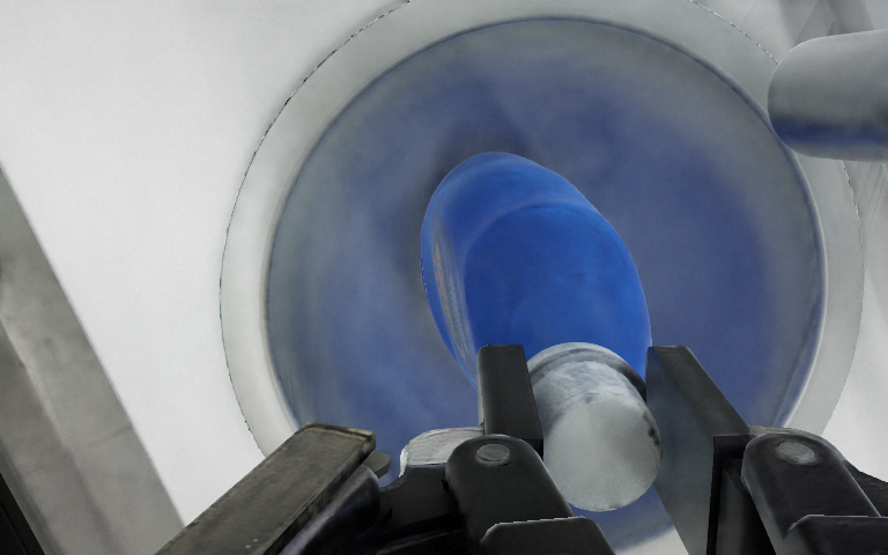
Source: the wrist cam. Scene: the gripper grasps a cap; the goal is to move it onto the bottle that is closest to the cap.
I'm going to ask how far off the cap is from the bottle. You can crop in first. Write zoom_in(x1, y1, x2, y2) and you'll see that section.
zoom_in(430, 265, 720, 555)
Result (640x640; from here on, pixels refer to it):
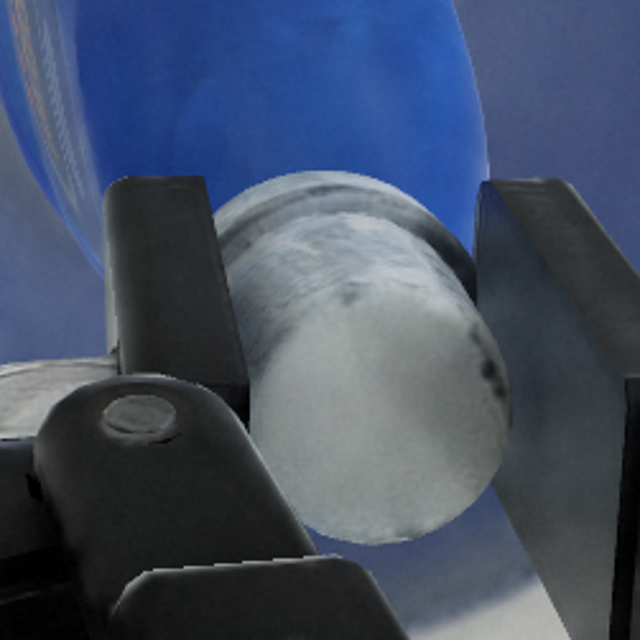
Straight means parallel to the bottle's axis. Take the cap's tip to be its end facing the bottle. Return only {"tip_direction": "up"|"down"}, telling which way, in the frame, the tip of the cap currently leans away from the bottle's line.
{"tip_direction": "down"}
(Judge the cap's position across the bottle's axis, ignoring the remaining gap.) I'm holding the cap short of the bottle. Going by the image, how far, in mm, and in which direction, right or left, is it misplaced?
7.2 mm, left
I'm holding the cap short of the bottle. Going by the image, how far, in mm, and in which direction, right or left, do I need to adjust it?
7.2 mm, right
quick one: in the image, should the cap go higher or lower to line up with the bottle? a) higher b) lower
a
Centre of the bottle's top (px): [331, 222]
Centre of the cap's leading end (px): [318, 324]
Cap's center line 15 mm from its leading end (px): [354, 377]
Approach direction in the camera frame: [-0.08, -0.18, 0.98]
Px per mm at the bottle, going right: 10.6
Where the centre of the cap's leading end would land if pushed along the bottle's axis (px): [254, 230]
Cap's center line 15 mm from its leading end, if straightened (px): [360, 387]
